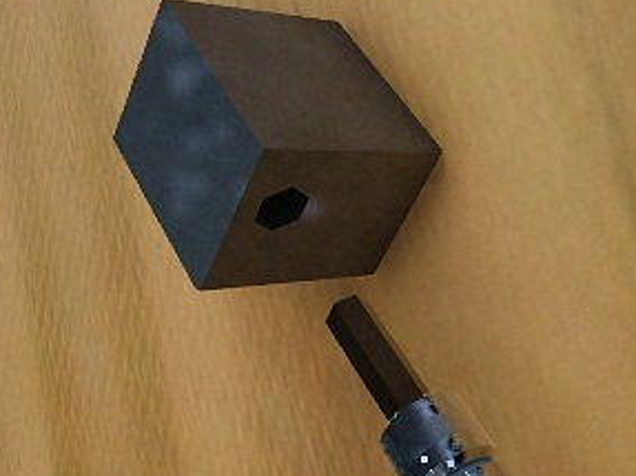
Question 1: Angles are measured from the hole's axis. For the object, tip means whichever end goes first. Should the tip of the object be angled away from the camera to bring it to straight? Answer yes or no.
no

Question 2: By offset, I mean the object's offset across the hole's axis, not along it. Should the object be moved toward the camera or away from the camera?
toward the camera
